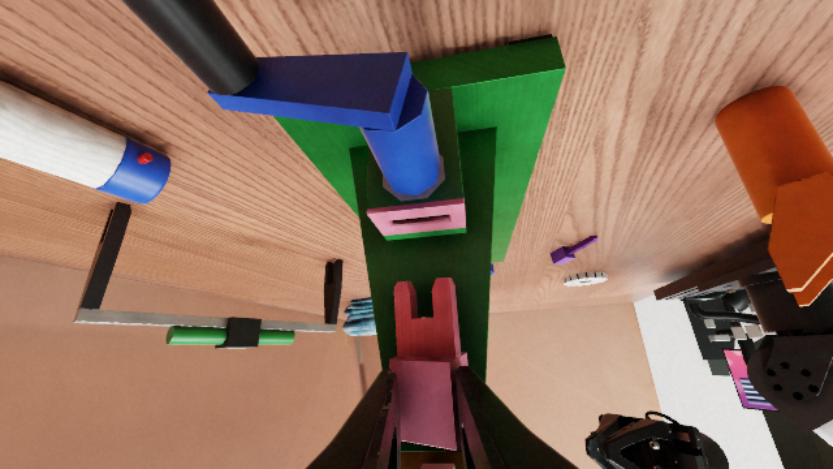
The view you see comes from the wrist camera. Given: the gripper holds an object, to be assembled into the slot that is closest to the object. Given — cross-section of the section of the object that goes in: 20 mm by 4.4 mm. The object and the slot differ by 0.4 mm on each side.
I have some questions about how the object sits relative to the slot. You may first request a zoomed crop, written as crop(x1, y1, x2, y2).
crop(270, 129, 610, 469)
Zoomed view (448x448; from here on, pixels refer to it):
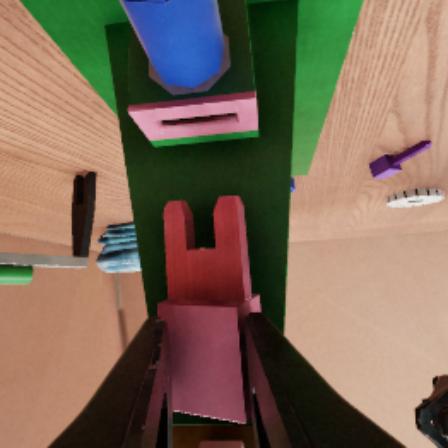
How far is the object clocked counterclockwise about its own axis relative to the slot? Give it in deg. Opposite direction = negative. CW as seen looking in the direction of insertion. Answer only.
20
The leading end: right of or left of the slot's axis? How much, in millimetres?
Right, 0.2 mm
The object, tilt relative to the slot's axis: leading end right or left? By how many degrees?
Left, 1°
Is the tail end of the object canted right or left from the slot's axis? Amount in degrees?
Right, 1°
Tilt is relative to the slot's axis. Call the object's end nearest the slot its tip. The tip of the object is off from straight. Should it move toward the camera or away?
away
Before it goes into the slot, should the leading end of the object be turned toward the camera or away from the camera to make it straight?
away
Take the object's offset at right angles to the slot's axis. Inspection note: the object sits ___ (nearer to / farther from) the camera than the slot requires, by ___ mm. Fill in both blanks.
Nearer to, 1.7 mm
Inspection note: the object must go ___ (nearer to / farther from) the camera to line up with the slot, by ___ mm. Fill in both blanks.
Farther from, 1.7 mm
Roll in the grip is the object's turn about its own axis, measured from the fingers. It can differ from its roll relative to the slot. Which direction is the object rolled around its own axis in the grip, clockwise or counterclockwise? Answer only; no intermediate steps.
Counterclockwise
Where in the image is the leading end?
(201, 198)
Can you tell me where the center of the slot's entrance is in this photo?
(197, 121)
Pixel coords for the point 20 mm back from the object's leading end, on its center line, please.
(207, 284)
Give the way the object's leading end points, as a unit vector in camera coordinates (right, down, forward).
[-0.07, -0.98, 0.19]
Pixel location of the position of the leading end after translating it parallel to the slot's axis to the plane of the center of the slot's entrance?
(197, 119)
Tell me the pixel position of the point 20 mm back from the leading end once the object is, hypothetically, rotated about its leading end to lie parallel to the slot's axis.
(205, 285)
